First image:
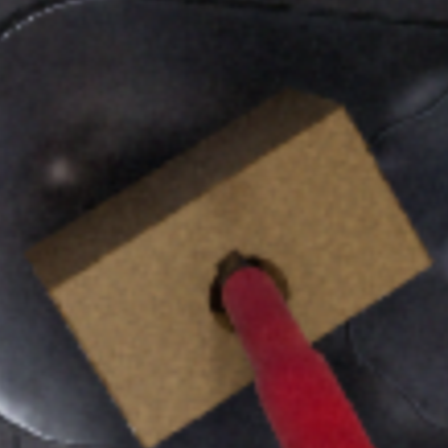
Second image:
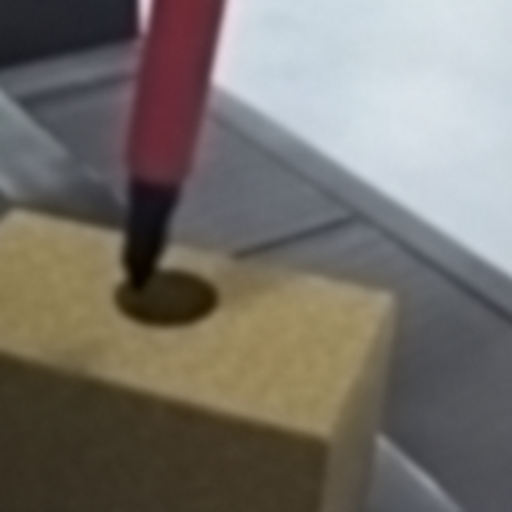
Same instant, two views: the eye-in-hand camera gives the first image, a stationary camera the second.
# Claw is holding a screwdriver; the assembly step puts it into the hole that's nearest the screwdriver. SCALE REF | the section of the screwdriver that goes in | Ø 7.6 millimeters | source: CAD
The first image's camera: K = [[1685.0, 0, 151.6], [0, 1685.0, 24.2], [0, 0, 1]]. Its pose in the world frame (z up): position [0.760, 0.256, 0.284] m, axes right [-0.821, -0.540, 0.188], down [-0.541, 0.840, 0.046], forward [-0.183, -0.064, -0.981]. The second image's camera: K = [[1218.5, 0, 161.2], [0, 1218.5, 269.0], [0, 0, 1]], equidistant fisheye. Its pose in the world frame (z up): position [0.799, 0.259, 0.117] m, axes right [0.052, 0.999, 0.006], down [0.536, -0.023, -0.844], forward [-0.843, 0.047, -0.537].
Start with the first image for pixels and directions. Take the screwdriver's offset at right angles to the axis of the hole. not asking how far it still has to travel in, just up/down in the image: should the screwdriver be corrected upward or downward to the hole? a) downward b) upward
a

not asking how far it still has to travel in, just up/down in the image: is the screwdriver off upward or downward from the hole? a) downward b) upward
b

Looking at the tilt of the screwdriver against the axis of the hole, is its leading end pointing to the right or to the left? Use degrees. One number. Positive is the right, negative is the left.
4

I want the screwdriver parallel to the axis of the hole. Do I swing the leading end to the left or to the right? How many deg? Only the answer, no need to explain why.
left, 4°

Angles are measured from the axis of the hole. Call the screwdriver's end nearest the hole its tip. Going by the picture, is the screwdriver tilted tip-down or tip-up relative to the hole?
tip-up

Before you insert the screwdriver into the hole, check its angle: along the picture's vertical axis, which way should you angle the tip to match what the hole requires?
Down

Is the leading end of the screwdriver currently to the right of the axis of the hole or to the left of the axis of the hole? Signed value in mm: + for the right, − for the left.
-5

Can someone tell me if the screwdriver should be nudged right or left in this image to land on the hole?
It should be nudged right.
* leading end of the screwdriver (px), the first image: (229, 256)
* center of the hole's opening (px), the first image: (249, 296)
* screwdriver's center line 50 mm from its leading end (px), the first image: (296, 393)
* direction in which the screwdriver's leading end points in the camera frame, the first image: [-0.12, -0.19, 0.97]
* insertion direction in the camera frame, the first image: [-0.19, -0.05, 0.98]
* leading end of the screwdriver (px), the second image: (137, 290)
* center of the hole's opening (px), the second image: (166, 297)
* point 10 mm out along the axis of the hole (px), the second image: (166, 224)
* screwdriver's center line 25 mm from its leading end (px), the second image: (175, 82)
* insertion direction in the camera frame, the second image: [-0.01, 0.84, 0.54]
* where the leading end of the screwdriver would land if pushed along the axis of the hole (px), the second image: (137, 337)
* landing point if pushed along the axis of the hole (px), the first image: (219, 249)

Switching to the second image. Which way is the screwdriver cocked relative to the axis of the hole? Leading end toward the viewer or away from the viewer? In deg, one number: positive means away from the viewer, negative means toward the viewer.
-2

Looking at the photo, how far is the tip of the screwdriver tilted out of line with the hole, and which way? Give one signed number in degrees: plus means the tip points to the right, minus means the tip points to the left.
-9°

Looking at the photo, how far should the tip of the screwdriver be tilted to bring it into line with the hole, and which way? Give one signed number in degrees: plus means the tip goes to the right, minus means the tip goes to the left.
9°
